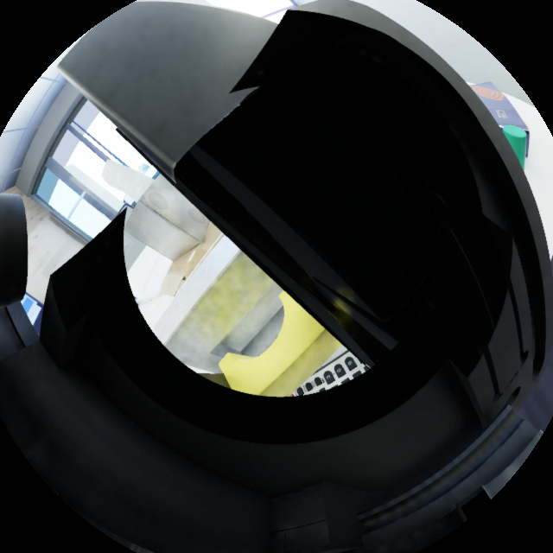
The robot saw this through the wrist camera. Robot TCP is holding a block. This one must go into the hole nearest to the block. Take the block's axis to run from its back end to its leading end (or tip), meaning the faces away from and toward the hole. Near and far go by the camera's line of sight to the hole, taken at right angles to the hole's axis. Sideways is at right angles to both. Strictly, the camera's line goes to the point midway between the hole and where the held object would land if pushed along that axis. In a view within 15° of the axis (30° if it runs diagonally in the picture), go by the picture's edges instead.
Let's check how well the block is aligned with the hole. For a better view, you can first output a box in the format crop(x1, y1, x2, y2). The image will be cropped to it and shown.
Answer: crop(160, 230, 350, 420)
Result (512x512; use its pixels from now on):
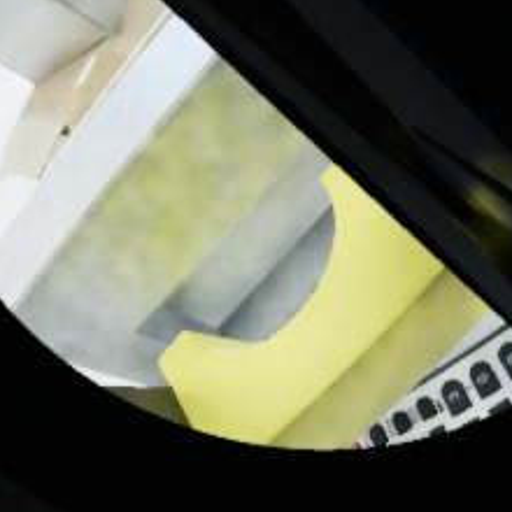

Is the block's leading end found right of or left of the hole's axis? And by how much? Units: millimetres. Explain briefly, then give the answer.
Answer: Leading end at [293, 274], hole at [280, 253]
Gap along the axis ≈ 6.5 mm
Pushed straight in, it lands at [279, 254]
Its miss has a component of 0.9 px left
Scale that way ≈ 4.81 px/mm
Offset = 0.9 / 4.81 = 0.2 mm
So: 0.2 mm left

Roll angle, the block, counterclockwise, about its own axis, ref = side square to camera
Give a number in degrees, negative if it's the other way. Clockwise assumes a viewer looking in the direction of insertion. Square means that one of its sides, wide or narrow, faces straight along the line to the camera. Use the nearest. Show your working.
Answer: Across its leading end, its midline runs from [208, 367] to [391, 162]
Square to the camera, that would run from [174, 355] to [409, 188]
So it's rolled about 22° counterclockwise
So: 22

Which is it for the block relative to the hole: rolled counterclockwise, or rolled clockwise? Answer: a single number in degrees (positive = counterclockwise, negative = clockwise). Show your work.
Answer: Across its leading end, its midline runs from [208, 367] to [391, 162]
Matched to the hole, that would run from [201, 366] to [396, 166]
So it's rolled about 4° counterclockwise
So: 4

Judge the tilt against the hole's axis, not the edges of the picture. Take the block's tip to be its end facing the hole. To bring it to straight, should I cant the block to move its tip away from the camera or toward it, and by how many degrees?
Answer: Tip away from the camera, 6°

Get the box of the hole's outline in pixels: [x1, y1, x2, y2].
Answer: [133, 103, 415, 366]

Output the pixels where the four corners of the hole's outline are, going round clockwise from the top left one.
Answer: [337, 103], [415, 176], [237, 366], [133, 332]

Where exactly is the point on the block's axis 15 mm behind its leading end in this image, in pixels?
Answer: [333, 328]

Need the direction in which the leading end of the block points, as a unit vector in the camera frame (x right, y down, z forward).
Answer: [-0.51, -0.52, 0.69]
